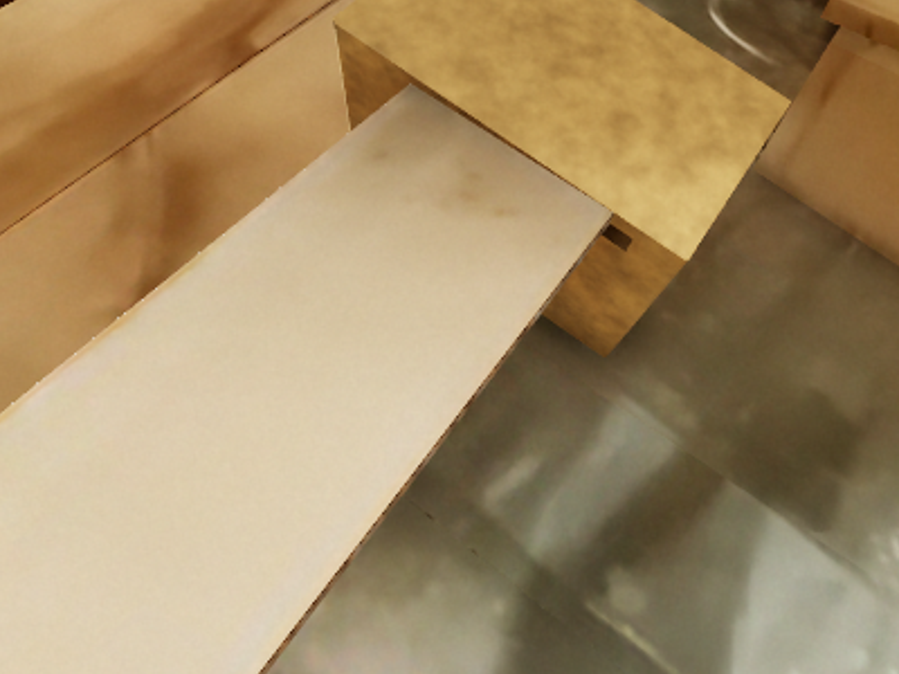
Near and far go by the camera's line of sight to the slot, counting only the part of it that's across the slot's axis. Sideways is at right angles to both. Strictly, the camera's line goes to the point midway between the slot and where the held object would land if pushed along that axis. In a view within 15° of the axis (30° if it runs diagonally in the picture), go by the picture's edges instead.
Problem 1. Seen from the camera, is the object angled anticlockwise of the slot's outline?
Yes
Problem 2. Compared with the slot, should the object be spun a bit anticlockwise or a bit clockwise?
clockwise
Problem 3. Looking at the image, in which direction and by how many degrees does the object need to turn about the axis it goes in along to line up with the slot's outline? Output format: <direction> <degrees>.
clockwise 2
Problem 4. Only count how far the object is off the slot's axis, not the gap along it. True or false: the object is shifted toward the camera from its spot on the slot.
True
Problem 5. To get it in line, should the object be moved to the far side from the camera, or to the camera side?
To the far side from the camera, 2.5 mm.
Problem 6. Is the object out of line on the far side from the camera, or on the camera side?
On the camera side, 2.5 mm.
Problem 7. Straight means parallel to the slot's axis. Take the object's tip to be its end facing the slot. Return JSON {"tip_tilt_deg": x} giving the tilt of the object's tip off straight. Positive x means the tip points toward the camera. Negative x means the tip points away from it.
{"tip_tilt_deg": -8}
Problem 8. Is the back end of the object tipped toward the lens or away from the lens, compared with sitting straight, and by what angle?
Toward the lens, 8°
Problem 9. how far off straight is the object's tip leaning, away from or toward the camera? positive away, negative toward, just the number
+8°
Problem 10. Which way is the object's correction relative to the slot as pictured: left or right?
Right
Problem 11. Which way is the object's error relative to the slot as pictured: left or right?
Left
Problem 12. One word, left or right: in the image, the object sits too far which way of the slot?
left
